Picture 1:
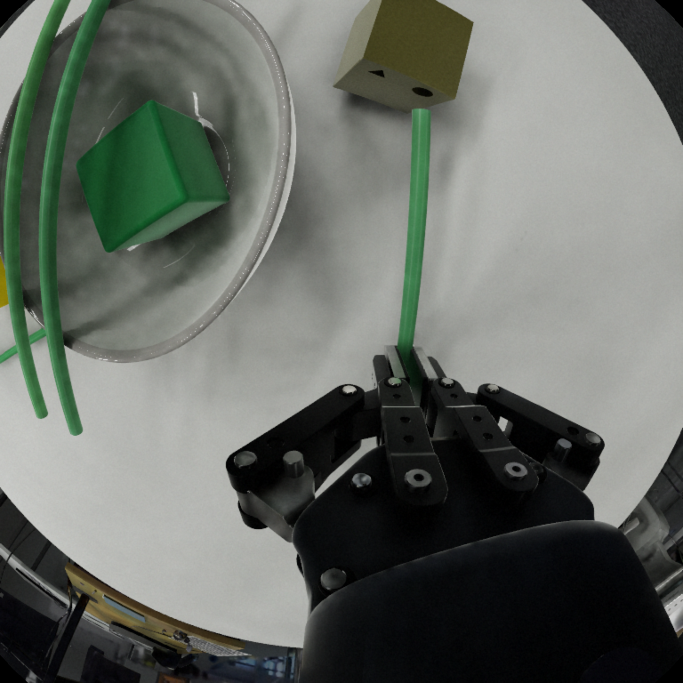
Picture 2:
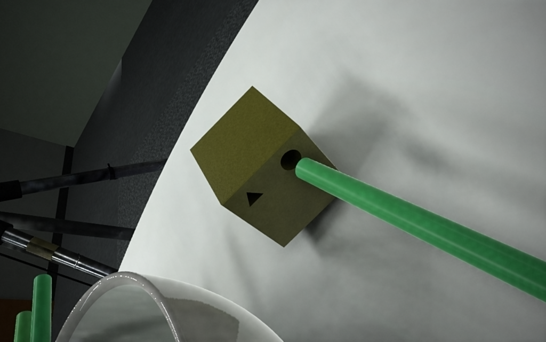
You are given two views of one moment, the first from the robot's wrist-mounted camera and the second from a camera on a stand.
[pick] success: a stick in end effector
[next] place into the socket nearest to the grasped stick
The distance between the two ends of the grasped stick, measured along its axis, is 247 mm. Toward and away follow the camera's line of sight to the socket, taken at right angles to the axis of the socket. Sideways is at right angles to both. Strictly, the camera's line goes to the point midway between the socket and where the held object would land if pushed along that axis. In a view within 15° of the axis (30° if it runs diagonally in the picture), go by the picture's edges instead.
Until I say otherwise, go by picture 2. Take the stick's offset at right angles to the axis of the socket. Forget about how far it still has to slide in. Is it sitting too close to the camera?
Yes
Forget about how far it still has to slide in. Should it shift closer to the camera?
No
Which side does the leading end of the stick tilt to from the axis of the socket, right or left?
left
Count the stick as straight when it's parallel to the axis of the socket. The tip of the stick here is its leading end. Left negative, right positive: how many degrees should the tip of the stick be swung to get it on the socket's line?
14°
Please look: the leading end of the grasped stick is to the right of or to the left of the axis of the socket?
right
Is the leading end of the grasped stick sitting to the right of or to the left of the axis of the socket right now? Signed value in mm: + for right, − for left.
1
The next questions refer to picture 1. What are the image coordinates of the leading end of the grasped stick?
[421, 110]
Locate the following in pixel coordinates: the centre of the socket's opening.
[422, 92]
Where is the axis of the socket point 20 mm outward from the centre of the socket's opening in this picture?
[411, 131]
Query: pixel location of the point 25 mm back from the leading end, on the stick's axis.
[419, 166]
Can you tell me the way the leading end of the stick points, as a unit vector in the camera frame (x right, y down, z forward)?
[0.01, -0.87, -0.49]
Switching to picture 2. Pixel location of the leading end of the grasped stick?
[303, 168]
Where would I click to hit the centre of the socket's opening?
[291, 160]
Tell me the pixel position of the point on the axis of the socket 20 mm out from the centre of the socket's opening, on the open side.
[317, 187]
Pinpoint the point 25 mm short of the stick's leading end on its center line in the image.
[355, 192]
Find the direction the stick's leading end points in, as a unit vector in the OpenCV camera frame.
[-0.60, -0.32, 0.73]
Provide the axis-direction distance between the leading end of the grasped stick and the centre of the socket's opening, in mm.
9
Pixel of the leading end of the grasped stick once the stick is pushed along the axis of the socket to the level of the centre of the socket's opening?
[291, 156]
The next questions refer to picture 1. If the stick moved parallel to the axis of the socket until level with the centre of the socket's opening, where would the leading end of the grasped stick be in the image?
[426, 92]
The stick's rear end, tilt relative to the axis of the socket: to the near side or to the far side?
far side
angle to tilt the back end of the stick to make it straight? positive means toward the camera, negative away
+7°
